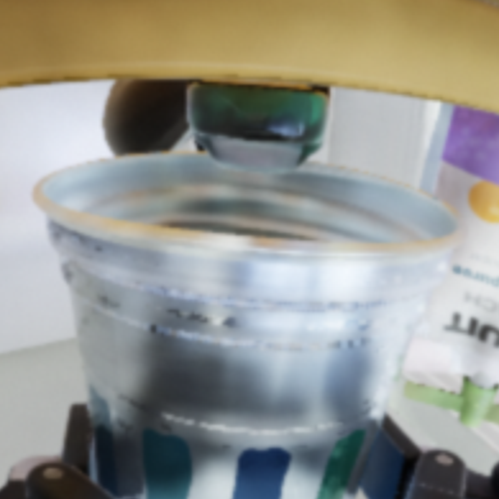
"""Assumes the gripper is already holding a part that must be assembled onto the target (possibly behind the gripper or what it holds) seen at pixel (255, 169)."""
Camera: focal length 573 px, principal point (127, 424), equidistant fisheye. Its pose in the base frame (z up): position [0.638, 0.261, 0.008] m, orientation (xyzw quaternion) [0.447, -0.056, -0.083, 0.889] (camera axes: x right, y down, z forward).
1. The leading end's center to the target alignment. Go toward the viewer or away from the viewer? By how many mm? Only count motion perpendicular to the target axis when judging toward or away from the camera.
Can't tell exactly from this view: somewhere between 9 mm toward and 5 mm away. A closer look or another angle would help.

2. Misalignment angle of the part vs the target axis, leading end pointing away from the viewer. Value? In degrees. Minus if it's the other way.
1.4

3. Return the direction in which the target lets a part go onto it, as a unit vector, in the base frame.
[0.00, 0.00, -1.00]

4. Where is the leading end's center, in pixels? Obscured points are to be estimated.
(252, 180)

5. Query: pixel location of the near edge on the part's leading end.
(248, 238)

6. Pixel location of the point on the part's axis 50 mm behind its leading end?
(236, 373)

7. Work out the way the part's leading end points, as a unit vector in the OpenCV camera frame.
[-0.01, -0.82, -0.58]

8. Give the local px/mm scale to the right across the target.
4.5

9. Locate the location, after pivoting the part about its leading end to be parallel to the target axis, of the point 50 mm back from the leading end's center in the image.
(238, 371)

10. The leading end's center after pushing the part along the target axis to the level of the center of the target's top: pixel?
(252, 171)
